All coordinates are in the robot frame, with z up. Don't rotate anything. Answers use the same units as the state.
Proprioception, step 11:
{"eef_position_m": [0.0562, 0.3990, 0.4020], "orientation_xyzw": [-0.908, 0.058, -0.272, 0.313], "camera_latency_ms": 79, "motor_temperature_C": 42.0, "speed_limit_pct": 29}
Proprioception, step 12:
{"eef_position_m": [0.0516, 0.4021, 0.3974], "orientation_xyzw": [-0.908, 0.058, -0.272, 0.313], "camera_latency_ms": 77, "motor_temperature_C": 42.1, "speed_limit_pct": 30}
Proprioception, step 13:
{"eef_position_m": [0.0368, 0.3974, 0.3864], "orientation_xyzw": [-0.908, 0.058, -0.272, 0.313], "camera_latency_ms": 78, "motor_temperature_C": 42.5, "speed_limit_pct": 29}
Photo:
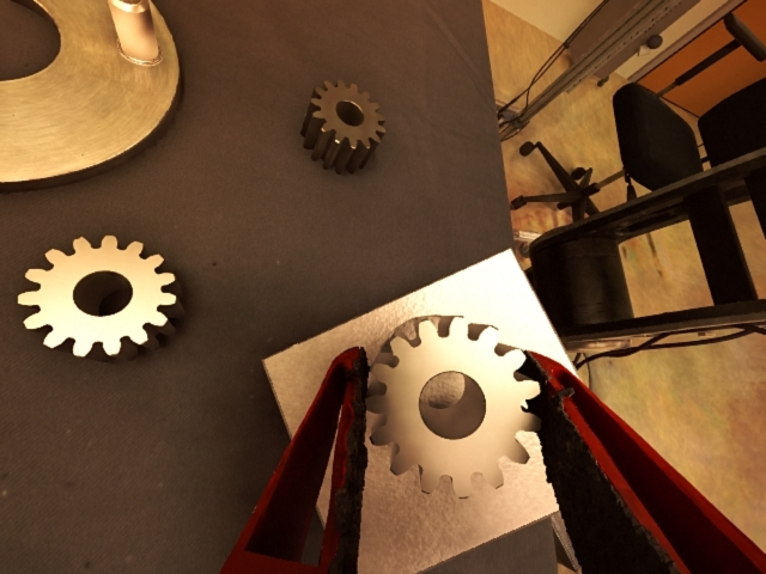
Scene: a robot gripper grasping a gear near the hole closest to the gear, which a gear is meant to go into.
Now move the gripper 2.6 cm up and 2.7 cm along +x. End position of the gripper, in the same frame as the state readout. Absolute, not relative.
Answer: [0.0638, 0.3974, 0.4124]
